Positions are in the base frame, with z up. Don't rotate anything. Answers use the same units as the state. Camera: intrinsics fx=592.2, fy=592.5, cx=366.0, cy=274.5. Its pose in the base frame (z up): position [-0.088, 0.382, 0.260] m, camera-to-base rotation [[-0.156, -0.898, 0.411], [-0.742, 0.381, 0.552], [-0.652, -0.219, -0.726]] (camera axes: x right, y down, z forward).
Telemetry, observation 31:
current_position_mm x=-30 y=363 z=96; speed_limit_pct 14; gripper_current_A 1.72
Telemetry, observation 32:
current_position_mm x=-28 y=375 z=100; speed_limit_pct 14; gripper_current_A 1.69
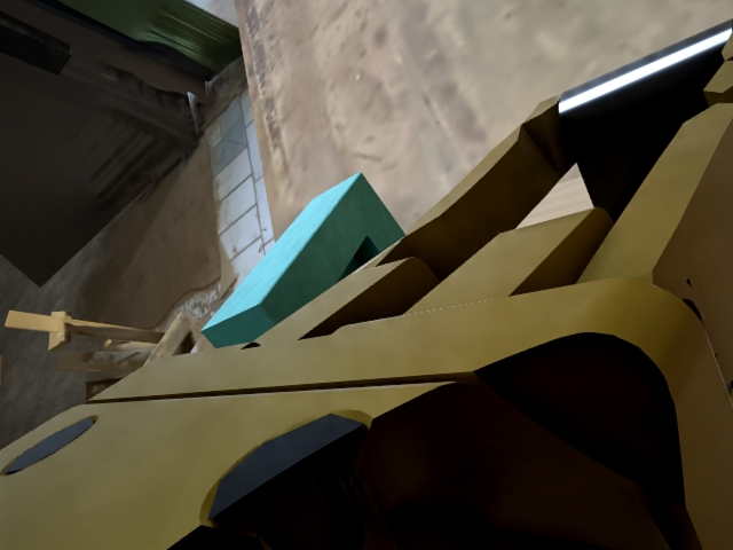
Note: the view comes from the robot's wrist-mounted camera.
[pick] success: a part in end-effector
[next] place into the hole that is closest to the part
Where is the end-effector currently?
x=-28 y=375 z=100
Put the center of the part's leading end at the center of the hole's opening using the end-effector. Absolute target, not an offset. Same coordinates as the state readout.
x=-21 y=399 z=91
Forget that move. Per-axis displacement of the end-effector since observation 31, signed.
x=2 y=12 z=4
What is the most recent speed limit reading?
14%
